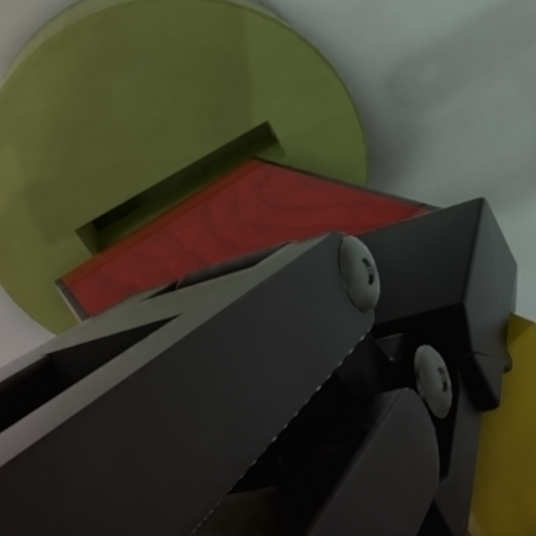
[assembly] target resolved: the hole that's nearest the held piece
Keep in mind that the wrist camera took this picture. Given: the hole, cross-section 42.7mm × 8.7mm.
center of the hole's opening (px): (183, 191)
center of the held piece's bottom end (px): (168, 232)
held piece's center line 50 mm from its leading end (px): (280, 303)
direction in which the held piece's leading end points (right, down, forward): [-0.49, -0.07, 0.87]
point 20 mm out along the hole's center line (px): (195, 232)
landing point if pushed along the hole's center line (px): (163, 207)
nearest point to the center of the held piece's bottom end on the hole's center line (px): (190, 215)

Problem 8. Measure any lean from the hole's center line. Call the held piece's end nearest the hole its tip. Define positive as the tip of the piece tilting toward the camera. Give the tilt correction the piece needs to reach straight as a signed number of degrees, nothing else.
9.1

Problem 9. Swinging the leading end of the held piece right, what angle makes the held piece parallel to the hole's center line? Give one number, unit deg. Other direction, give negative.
14.1

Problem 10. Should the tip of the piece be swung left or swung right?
It should be swung right.

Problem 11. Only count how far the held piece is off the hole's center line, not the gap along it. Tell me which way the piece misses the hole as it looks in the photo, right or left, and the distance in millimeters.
Left, 4.5 millimeters

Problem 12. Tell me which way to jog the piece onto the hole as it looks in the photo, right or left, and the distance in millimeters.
Right, 4.5 millimeters

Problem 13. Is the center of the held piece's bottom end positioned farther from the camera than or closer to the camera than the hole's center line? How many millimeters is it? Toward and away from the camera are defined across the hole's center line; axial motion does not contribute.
farther, 2.2 mm

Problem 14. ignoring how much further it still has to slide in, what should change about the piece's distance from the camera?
make it closer

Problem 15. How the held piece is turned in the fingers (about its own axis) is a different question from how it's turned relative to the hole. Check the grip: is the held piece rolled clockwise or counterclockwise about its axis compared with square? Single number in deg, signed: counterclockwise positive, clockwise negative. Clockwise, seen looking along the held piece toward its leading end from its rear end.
-1.8

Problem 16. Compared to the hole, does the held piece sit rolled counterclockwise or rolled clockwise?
clockwise
